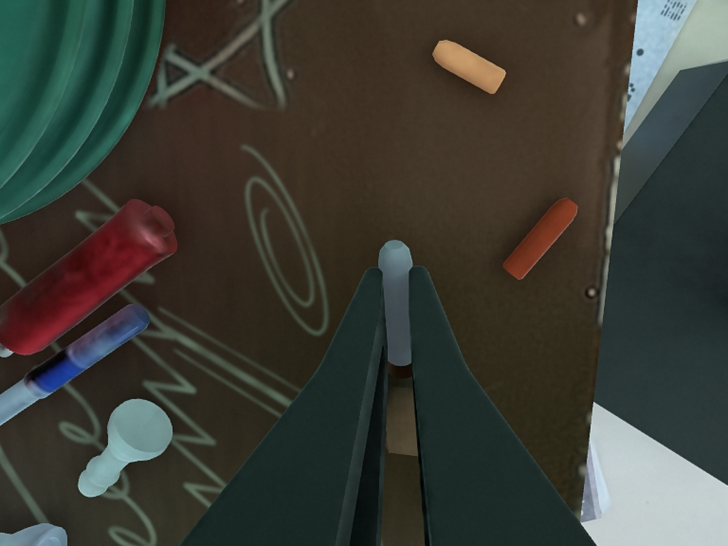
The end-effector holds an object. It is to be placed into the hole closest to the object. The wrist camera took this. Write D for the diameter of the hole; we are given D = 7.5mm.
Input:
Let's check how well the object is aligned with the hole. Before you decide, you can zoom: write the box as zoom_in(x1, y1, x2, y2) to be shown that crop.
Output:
zoom_in(330, 260, 500, 430)
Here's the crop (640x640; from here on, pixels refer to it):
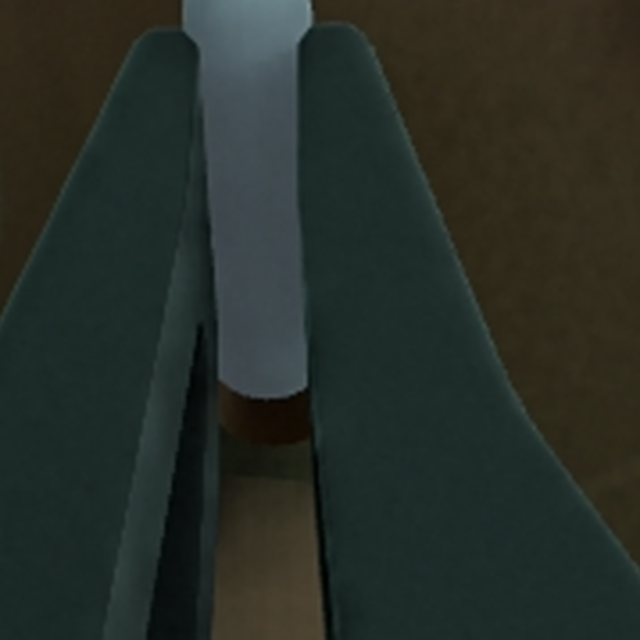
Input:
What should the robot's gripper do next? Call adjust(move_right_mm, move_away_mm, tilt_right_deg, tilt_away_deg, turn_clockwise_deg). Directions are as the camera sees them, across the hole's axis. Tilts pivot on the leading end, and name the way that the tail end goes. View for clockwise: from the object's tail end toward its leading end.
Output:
adjust(0.2, -0.2, 0, -7, 0)
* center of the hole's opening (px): (275, 396)
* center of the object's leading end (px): (269, 366)
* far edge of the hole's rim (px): (272, 348)
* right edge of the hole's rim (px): (340, 393)
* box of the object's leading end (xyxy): [211, 329, 328, 405]
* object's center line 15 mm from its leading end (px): (255, 152)
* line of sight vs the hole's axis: 42°
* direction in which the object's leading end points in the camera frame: [0.08, 0.85, 0.53]
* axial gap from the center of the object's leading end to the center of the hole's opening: 2 mm
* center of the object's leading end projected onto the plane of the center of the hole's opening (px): (271, 394)
